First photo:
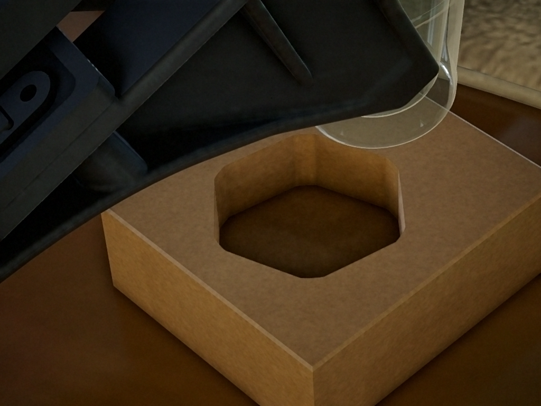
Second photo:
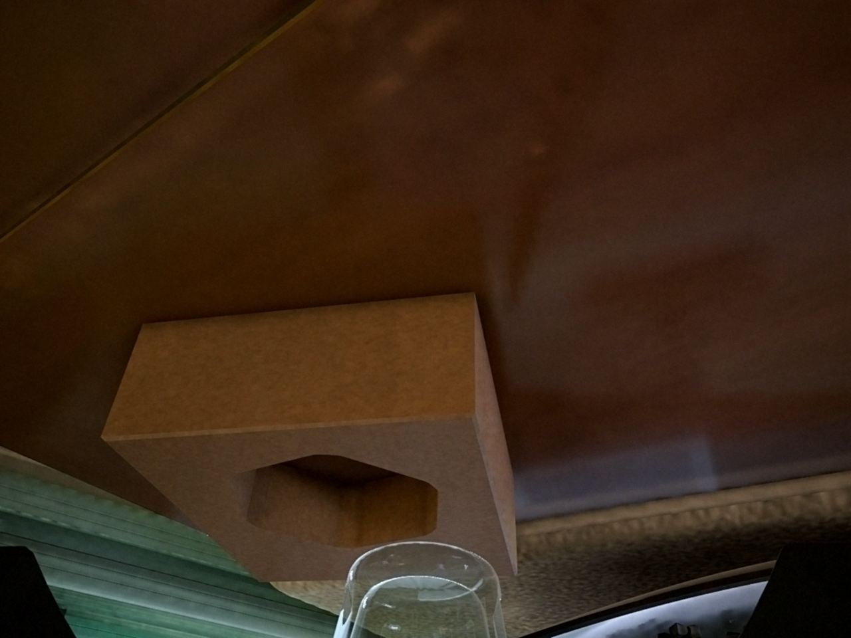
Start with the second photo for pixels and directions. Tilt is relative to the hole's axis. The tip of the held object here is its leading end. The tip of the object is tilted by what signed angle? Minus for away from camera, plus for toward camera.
-6.3°
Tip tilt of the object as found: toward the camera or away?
As found, the tip is tilted 6.3° away from the camera.
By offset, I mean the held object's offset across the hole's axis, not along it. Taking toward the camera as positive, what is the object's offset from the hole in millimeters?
-30.7 mm
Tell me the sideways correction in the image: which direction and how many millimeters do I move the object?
Left, 20.5 mm
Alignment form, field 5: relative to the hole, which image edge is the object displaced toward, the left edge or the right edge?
Right edge
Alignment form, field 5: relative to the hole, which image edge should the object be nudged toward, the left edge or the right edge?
Left edge
